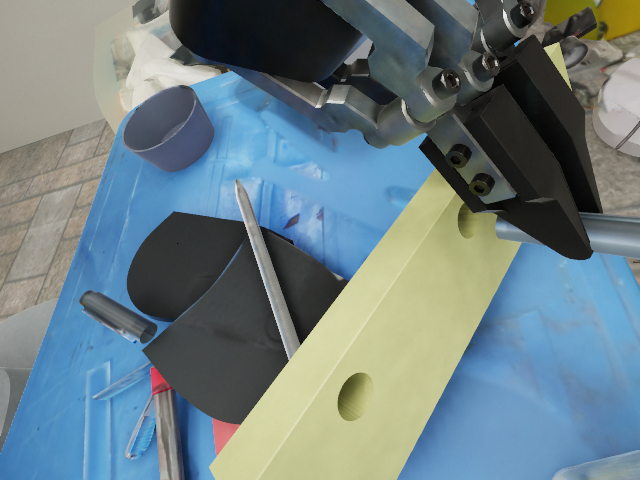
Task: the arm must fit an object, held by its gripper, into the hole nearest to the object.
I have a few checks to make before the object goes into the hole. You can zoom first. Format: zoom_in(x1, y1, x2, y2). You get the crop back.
zoom_in(340, 90, 640, 390)
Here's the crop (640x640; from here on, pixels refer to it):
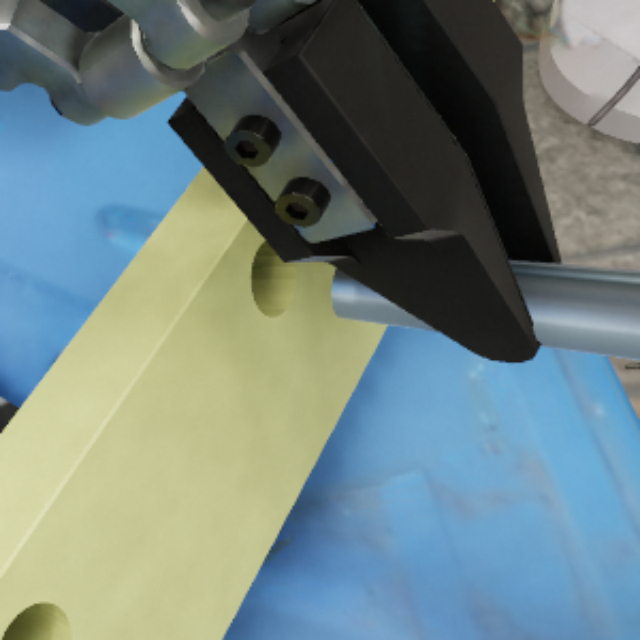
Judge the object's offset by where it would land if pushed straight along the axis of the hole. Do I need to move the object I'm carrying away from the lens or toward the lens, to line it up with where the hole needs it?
I need to move it toward the lens.
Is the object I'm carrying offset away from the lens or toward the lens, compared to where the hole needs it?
It's offset away from the lens.
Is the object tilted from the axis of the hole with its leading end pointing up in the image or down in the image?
Up
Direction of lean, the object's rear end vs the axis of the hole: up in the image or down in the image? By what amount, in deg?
Down, 6°
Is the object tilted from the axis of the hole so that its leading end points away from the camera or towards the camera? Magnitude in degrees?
Towards, 6°
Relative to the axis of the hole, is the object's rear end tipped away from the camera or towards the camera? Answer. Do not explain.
Away
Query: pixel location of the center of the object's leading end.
(347,283)
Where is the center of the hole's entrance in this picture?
(274,277)
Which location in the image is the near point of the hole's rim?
(250,277)
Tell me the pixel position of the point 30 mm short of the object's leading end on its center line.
(581,308)
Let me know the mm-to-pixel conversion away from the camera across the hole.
3.3
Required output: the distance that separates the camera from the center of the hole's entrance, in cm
13.8 cm
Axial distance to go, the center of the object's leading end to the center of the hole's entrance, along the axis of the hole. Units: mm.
10 mm
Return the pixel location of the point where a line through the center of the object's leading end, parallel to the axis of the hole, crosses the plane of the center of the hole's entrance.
(287,283)
